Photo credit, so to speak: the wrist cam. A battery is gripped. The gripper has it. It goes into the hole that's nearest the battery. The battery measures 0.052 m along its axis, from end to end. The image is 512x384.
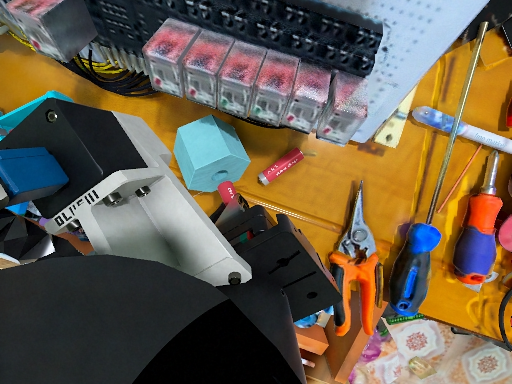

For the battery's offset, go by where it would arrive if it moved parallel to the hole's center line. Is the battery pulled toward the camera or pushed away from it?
pushed
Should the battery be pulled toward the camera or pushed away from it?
pulled
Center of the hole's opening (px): (219, 175)
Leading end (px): (224, 184)
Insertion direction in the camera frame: [-0.42, -0.84, 0.33]
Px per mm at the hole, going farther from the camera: 0.5
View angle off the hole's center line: 63°
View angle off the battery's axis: 67°
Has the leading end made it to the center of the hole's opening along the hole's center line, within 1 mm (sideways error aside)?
No
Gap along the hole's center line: 5.3 mm
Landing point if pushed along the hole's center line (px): (222, 179)
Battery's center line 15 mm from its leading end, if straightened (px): (230, 198)
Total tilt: 2°
